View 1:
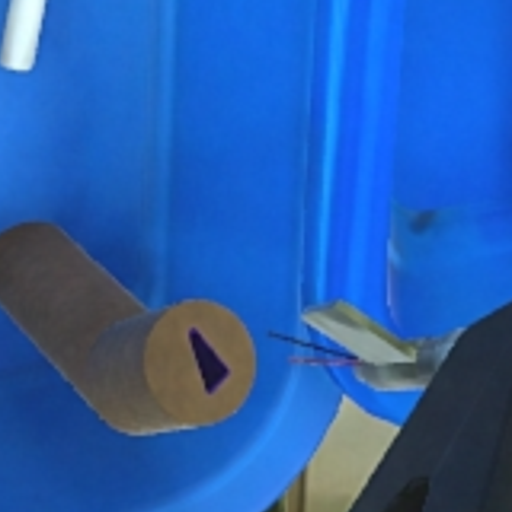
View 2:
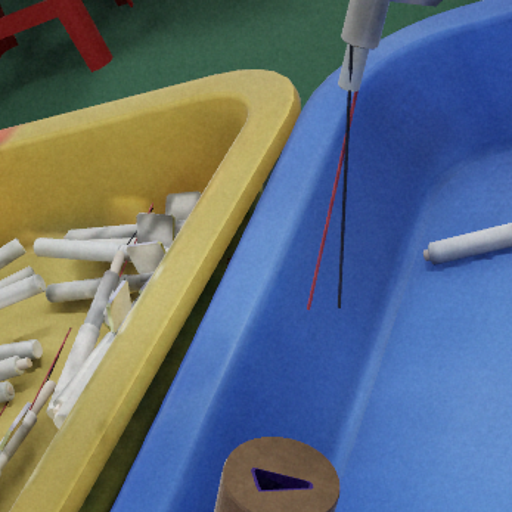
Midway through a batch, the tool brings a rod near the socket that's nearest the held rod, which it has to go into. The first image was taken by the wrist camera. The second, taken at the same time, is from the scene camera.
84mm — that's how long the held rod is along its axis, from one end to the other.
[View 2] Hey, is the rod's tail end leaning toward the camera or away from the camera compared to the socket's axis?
away
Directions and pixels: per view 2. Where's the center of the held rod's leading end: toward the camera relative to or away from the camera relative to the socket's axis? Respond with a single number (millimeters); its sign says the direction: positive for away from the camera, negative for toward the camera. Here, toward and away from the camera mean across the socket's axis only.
+3
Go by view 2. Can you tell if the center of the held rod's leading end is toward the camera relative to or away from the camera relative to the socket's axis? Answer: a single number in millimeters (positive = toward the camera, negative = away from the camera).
-3
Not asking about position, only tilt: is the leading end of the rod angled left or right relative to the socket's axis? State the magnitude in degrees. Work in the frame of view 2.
left, 1 degree
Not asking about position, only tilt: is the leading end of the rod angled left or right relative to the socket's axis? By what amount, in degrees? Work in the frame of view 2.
left, 1 degree
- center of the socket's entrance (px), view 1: (201, 361)
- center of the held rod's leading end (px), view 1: (278, 347)
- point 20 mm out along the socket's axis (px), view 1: (272, 345)
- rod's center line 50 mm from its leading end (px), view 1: (437, 320)
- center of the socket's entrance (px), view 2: (282, 478)
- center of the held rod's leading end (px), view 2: (323, 310)
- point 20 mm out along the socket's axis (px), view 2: (309, 366)
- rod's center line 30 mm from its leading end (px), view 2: (385, 68)
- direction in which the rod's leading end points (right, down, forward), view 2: [-0.23, 0.79, 0.57]
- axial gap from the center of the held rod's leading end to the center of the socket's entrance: 27 mm
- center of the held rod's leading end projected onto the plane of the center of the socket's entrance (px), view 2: (285, 463)
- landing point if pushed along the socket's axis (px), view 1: (181, 369)
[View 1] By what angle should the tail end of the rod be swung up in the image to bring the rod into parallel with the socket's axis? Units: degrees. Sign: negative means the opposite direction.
+1
